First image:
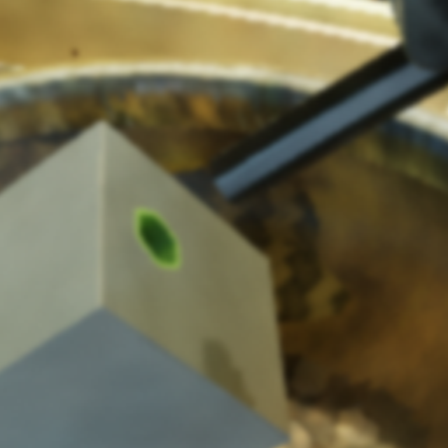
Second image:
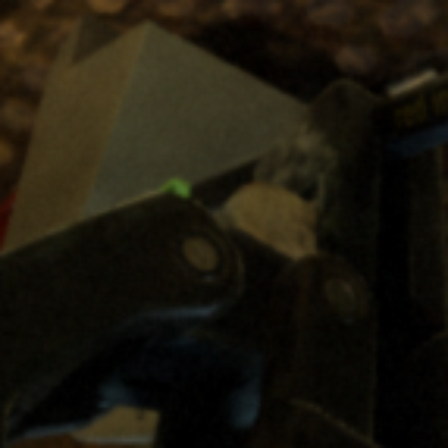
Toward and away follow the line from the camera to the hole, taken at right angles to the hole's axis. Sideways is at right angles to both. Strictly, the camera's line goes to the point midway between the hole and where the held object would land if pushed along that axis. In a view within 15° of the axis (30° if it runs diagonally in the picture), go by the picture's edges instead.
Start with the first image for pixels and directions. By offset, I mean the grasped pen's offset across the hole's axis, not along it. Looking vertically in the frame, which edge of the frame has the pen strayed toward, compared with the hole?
The top edge
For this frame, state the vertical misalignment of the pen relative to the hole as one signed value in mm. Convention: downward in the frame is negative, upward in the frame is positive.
+1.6 mm
